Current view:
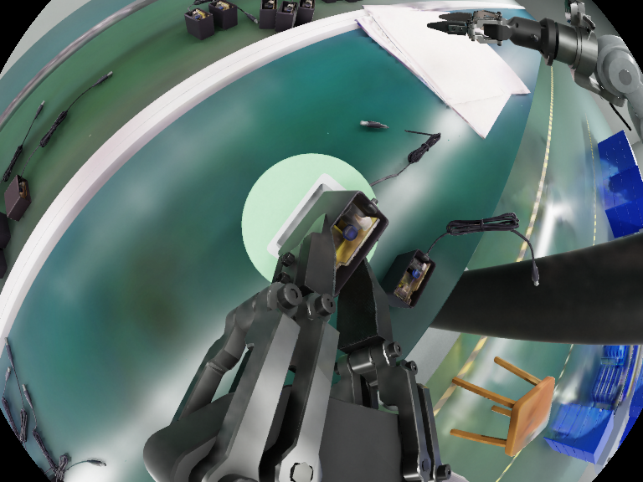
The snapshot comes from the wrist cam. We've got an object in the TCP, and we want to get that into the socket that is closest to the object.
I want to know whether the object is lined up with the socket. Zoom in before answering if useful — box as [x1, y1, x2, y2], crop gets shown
[260, 160, 420, 320]
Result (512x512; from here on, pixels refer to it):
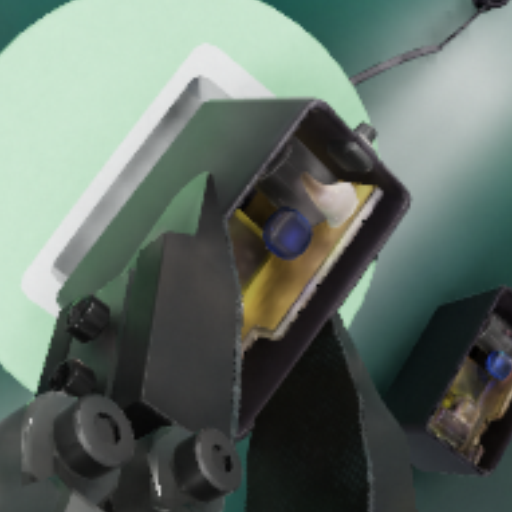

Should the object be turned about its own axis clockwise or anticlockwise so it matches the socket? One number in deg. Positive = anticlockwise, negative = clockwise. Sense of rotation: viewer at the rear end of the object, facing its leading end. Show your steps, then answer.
Across its leading end, its midline runs from (100, 338) to (253, 136)
Matched to the socket, that would run from (103, 340) to (250, 134)
So it's rolled about 2° clockwise
=> 2

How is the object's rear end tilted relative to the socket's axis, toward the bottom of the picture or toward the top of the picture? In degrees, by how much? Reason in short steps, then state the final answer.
Leading end at (178, 235)
30 mm back along its center line: (249, 262)
If it were straight, that would be at (220, 256)
The difference has a component of 7.0 px toward the bottom of the picture
At about 6.25 px/mm, that's 7.0 / 6.25 = 1.1 mm
Its rear end leans asin(1.1 / 30) = 2° that way, so its leading end points toward the top of the picture
=> 2° down

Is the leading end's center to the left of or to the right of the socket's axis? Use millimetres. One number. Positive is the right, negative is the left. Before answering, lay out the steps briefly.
Leading end at (178, 235), socket at (176, 211)
Gap along the axis ≈ 9.4 mm
Pushed straight in, it lands at (168, 230)
Its miss has a component of 8.4 px to the left
Scale that way ≈ 4.78 px/mm
Offset = 8.4 / 4.78 = 1.8 mm
=> -1.8

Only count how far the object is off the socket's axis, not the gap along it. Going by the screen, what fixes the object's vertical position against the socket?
Bring it higher

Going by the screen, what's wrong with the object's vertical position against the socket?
It's low

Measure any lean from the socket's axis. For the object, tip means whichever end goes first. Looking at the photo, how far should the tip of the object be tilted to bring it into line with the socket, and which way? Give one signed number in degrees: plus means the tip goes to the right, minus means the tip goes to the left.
9°

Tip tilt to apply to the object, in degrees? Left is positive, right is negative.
-9°

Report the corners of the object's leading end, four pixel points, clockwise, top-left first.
(207, 93), (295, 178), (150, 374), (48, 300)

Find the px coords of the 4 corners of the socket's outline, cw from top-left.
(198, 69), (300, 154), (154, 350), (45, 272)

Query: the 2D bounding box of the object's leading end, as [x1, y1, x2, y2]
[48, 93, 295, 374]

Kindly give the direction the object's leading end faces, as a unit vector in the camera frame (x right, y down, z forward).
[-0.40, -0.17, 0.90]

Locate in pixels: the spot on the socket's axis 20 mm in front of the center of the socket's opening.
(200, 220)
